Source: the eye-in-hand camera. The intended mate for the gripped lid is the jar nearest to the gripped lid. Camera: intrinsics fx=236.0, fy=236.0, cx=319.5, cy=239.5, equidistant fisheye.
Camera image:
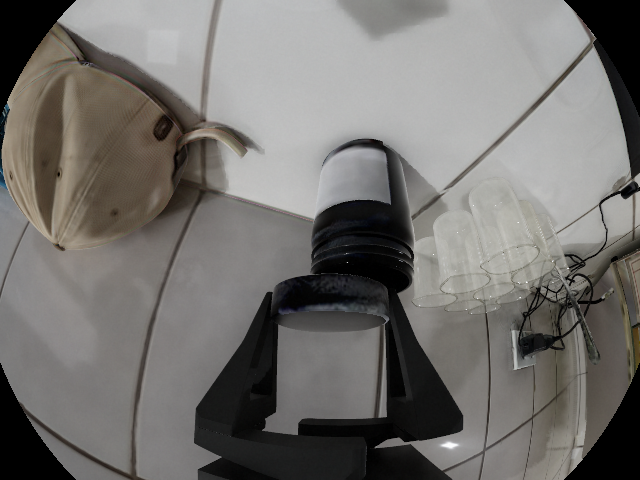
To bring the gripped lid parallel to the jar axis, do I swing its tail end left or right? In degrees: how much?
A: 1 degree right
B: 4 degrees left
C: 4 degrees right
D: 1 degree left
B
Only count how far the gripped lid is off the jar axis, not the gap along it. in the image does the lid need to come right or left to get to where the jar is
right
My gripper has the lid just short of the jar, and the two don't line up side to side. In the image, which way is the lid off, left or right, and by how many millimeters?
Left, 17.6 mm
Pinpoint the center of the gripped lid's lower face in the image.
(330, 295)
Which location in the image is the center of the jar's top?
(361, 284)
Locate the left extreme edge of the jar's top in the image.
(311, 281)
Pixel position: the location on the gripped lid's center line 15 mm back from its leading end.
(329, 321)
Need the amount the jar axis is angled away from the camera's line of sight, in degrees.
69 degrees
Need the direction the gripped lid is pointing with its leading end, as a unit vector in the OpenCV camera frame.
[0.03, -0.85, 0.52]
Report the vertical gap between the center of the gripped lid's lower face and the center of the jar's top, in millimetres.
6.6 mm
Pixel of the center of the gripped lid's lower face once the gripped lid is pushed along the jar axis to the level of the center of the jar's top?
(331, 284)
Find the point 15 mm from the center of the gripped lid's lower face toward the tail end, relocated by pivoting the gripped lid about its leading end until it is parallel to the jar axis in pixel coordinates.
(327, 321)
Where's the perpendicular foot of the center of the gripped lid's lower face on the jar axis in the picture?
(361, 295)
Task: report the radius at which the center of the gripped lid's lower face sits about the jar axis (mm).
17.9 mm
